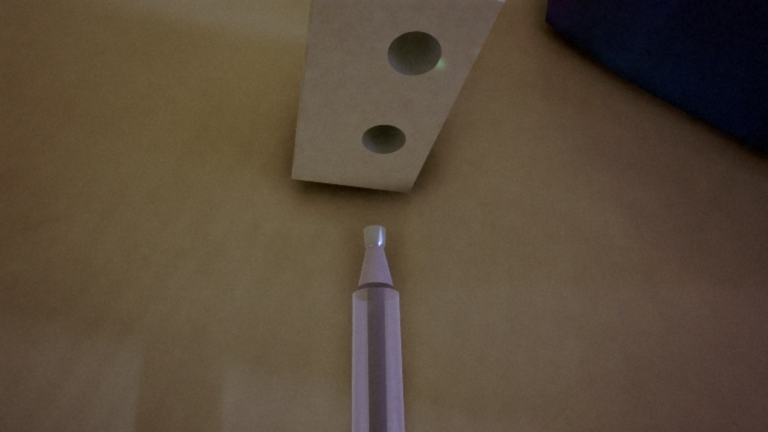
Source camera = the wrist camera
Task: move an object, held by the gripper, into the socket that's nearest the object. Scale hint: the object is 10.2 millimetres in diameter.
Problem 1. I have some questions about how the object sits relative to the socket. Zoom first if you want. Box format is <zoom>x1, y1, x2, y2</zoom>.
<zoom>180, 20, 550, 390</zoom>
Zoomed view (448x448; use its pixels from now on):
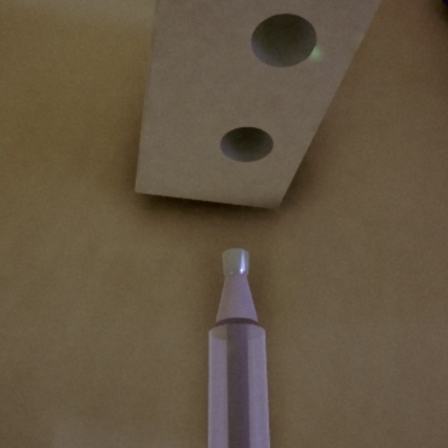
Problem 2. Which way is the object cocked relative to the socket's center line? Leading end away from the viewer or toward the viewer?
Toward
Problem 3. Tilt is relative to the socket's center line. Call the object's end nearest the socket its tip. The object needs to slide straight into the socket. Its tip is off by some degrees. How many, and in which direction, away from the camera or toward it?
3 degrees, toward the camera.
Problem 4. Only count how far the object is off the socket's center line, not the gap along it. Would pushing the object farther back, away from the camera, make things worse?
No
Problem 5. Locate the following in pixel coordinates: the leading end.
[235, 254]
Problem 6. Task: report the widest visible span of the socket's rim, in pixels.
53
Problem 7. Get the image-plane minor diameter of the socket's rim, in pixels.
35
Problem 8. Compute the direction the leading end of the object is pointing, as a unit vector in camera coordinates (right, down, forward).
[-0.03, -0.88, 0.47]
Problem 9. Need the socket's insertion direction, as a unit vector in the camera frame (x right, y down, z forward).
[-0.02, -0.85, 0.52]
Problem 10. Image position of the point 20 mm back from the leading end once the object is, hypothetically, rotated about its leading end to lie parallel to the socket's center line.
[236, 351]
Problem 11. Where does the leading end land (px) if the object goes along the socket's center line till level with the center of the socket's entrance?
[234, 137]
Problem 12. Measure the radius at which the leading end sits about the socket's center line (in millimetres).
3.9
